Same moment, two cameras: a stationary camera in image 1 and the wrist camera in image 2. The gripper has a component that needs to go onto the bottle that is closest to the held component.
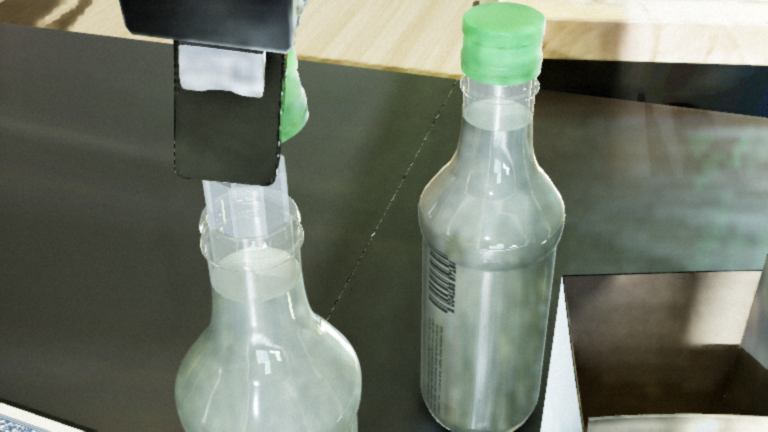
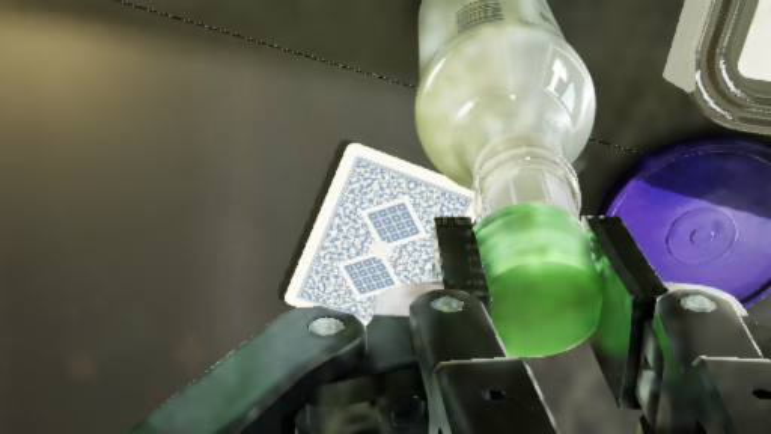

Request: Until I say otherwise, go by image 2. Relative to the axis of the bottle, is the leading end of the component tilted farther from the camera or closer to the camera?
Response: Closer
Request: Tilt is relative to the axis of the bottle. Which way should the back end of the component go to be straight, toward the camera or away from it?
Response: Toward the camera, by 8°.
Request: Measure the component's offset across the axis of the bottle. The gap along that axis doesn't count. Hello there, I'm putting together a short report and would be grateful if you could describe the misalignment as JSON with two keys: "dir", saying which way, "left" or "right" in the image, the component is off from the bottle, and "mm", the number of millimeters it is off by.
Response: {"dir": "left", "mm": 3}
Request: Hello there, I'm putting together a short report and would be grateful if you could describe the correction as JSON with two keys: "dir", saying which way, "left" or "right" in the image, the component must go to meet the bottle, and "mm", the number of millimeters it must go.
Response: {"dir": "right", "mm": 3}
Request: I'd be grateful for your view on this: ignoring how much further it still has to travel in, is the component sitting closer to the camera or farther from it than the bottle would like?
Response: closer
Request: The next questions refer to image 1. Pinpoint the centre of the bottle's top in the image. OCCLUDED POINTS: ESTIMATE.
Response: (244, 167)
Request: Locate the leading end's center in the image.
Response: (254, 124)
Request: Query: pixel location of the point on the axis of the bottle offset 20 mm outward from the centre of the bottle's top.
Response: (235, 89)
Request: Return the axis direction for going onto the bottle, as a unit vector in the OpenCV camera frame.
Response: [0.01, 0.82, 0.57]
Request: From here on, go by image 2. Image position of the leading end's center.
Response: (525, 251)
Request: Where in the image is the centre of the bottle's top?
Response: (535, 239)
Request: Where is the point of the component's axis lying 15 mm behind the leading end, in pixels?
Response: (536, 303)
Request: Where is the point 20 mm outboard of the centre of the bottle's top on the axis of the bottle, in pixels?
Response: (549, 294)
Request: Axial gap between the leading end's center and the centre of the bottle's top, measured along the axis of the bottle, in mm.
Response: 9 mm
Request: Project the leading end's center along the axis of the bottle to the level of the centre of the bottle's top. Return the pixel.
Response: (519, 227)
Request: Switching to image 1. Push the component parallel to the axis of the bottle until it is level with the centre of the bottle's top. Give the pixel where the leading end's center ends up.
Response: (258, 159)
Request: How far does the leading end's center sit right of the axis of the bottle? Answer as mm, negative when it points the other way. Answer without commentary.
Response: 4
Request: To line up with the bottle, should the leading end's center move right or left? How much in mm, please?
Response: Left, 4 mm
